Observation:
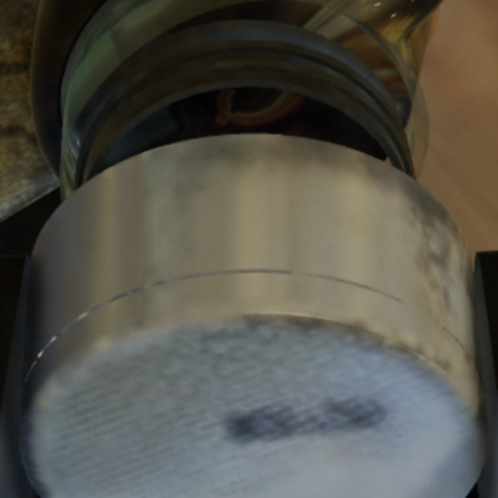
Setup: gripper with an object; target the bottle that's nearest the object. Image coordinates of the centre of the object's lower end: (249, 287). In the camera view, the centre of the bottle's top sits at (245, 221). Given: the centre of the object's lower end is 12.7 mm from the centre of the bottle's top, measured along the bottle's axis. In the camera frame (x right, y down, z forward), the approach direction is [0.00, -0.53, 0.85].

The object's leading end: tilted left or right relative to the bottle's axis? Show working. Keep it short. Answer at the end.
Leading end at (249, 287)
10 mm back along its center line: (251, 375)
If it were straight, that would be at (253, 357)
The difference has a component of 3.3 px left
At about 11.39 px/mm, that's 3.3 / 11.39 = 0.3 mm
Its tail end leans asin(0.3 / 10) = 2° that way, so its leading end points right
Answer: right
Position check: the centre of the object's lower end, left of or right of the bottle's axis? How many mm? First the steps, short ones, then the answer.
Leading end at (249, 287), bottle at (245, 221)
Gap along the axis ≈ 12.7 mm
Pushed straight on, it lands at (244, 208)
Its miss has a component of 0.3 px left
Scale that way ≈ 10.07 px/mm
Offset = 0.3 / 10.07 = 0.0 mm
Answer: 0.0 mm
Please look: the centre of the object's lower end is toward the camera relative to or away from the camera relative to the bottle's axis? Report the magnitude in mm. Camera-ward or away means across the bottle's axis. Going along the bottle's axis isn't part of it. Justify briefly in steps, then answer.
Leading end at (249, 287), bottle at (245, 221)
Gap along the axis ≈ 12.7 mm
Pushed straight on, it lands at (244, 208)
Its miss has a component of 13.1 px toward the camera
Scale that way ≈ 8.22 px/mm
Offset = 13.1 / 8.22 = 1.6 mm
Answer: toward, 1.6 mm
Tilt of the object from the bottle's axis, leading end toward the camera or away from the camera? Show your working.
If it were straight, the object would be seen about 38° from end-on
It's seen about 50° from end-on
Its tail end leans 50 - 38 = 12° away from the camera, so its leading end points toward the camera
Answer: toward
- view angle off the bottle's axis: 36°
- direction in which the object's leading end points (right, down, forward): [0.01, -0.70, 0.71]
